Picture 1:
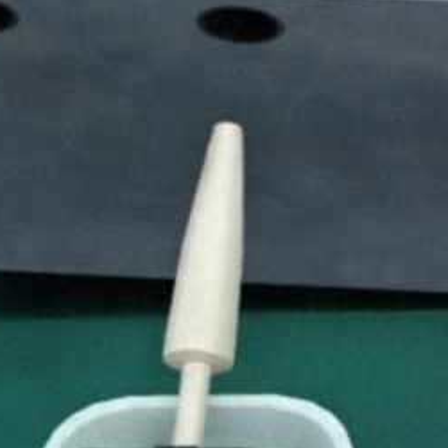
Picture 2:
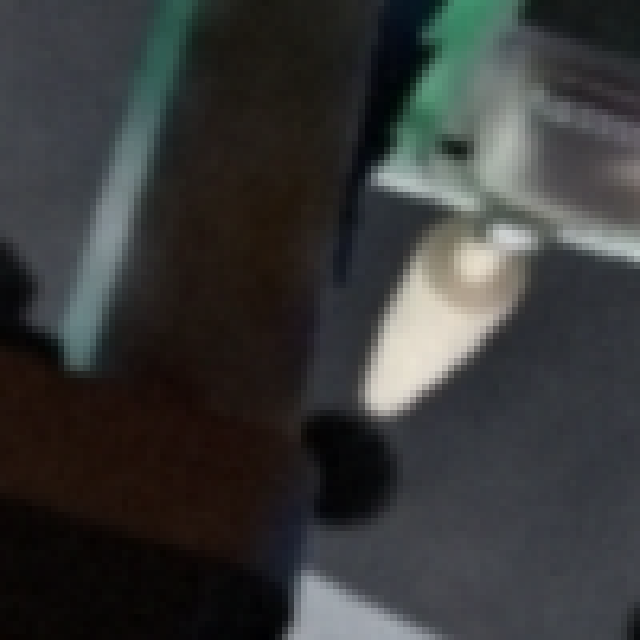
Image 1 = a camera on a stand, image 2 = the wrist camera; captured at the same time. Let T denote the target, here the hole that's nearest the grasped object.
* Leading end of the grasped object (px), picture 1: (228, 128)
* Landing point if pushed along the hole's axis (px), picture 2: (349, 446)
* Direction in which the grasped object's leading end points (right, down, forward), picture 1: [0.10, -0.90, 0.42]
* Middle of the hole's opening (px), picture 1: (240, 25)
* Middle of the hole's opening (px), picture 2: (334, 469)
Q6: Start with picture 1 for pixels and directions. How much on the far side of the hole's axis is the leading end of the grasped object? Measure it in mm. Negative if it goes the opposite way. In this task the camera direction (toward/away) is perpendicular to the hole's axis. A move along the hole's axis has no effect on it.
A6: 2.0
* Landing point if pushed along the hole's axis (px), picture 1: (240, 33)
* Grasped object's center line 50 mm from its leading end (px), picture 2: (586, 101)
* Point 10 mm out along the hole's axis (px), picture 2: (366, 420)
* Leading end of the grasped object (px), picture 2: (383, 396)
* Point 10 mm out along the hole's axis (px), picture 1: (228, 117)
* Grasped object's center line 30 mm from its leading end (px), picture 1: (190, 416)
